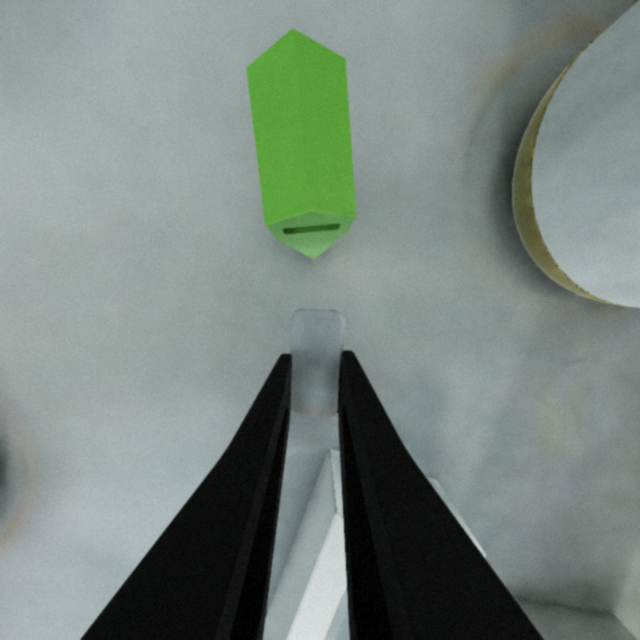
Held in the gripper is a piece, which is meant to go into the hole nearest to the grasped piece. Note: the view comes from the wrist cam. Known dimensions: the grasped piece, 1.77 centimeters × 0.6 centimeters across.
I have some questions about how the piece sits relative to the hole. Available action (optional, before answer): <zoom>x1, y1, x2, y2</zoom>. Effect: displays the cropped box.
<zoom>190, 200, 470, 480</zoom>
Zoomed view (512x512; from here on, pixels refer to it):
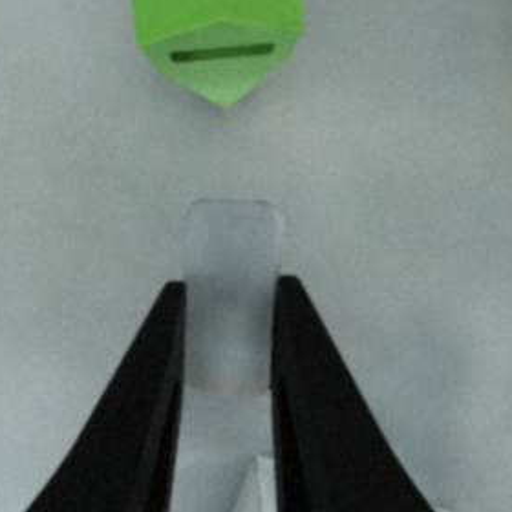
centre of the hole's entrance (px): (222, 53)
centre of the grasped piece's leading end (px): (235, 199)
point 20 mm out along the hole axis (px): (232, 167)
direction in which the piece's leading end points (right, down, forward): [0.04, -1.00, -0.07]
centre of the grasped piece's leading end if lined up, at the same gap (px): (235, 199)
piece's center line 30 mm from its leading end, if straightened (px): (250, 354)
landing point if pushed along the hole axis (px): (221, 53)
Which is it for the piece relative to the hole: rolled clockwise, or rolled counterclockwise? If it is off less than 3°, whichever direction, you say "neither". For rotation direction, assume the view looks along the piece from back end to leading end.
counterclockwise
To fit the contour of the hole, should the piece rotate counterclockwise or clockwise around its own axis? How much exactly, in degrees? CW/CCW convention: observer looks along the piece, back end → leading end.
clockwise, 17°
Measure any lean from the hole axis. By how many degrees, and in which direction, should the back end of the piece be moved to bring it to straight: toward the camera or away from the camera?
3°, away from the camera
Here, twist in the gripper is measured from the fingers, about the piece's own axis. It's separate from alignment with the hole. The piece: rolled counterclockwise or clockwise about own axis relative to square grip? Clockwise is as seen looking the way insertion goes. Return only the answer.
counterclockwise
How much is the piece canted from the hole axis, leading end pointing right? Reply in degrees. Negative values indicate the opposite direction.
+8
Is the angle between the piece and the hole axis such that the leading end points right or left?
right
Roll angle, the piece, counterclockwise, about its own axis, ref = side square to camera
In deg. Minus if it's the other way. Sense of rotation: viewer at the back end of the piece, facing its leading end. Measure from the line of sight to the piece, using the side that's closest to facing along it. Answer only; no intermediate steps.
+17
